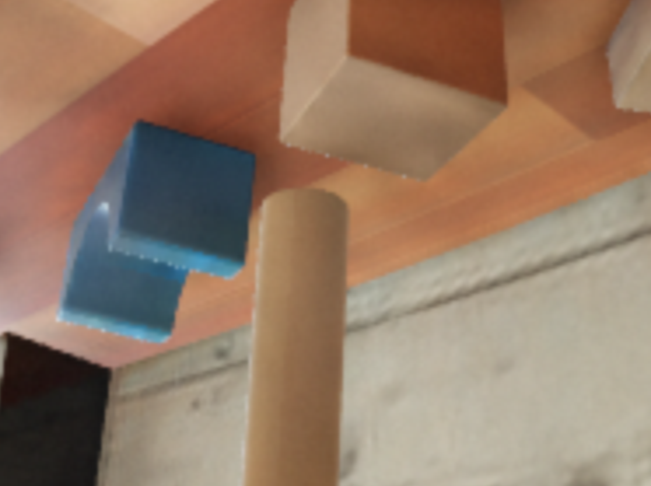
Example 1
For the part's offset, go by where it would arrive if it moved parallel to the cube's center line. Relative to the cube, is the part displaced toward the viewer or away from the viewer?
Away from the viewer
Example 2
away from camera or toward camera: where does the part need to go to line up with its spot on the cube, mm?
toward camera, 17 mm
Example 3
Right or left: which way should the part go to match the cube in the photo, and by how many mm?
Right, 14 mm
